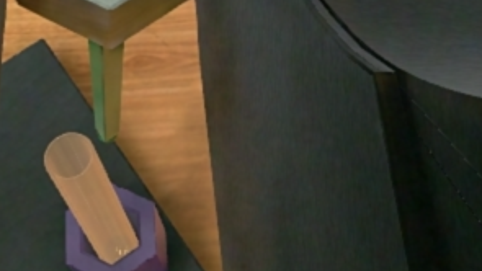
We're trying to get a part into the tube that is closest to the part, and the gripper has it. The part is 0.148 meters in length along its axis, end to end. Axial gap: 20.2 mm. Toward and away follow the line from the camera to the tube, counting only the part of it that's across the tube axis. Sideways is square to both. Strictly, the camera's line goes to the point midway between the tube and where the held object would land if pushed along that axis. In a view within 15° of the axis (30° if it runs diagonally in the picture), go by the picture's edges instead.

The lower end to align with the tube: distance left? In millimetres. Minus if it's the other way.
10.2

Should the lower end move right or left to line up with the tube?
left

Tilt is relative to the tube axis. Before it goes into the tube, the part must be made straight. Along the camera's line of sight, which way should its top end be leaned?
Away from the camera

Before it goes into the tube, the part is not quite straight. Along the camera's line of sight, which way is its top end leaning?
Toward the camera

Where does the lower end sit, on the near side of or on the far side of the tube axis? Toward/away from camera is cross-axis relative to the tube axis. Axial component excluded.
near side

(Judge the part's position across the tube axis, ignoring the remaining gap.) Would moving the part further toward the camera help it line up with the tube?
No

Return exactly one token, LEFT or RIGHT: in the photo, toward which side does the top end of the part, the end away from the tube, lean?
RIGHT

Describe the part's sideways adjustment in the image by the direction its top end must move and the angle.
Left, 3°

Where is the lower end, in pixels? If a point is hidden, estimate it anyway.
(107, 133)

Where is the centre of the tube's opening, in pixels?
(69, 156)

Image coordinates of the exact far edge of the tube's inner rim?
(60, 138)

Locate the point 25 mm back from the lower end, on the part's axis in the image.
(107, 114)

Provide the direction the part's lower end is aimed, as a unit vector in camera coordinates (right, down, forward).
[-0.02, 0.35, 0.94]

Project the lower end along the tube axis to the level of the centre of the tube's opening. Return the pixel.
(123, 169)

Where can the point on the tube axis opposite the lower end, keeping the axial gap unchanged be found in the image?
(50, 120)
